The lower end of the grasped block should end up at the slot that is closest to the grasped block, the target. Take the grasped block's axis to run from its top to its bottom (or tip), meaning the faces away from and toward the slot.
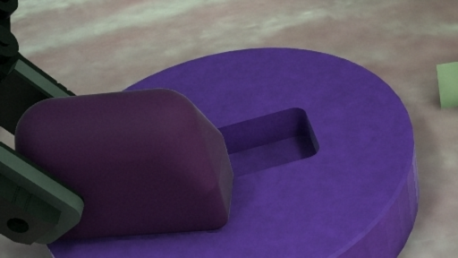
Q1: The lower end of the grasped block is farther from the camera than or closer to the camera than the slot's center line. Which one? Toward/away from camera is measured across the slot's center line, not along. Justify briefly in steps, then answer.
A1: Bottom at (135, 204), slot at (220, 153)
Gap along the axis ≈ 2.1 mm
Pushed straight in, it lands at (136, 209)
Its miss has a component of 25.7 px closer to the camera
Scale that way ≈ 1.89 px/mm
Offset = 25.7 / 1.89 = 13.6 mm
Answer: Closer

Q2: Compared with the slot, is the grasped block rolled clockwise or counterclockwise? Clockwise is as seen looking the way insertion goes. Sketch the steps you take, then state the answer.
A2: Across its bottom, its midline runs from (42, 211) to (231, 197)
Matched to the slot, that would run from (39, 229) to (230, 180)
So it's rolled about 14° clockwise
Answer: Clockwise

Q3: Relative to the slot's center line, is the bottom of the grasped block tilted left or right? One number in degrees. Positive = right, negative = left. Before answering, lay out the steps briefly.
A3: Bottom at (135, 204)
30 mm back along its center line: (108, 136)
If it were straight, that would be at (106, 133)
The difference has a component of 1.1 px right
At about 3.35 px/mm, that's 1.1 / 3.35 = 0.3 mm
Its top leans asin(0.3 / 30) = 1° that way, so its bottom points left
Answer: -1

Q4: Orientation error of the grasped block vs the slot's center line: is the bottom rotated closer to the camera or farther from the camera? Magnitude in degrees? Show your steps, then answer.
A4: If it were straight, the grasped block would be seen about 51° from end-on
It's seen about 47° from end-on
Its top leans 51 - 47 = 4° closer to the camera, so its bottom points farther from the camera
Answer: 4° farther
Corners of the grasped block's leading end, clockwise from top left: (52, 182), (235, 167), (227, 230), (31, 243)
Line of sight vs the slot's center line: 52°
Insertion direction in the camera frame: [0.22, 0.77, 0.60]
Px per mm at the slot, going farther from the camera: 1.8
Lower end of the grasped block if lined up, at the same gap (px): (218, 148)
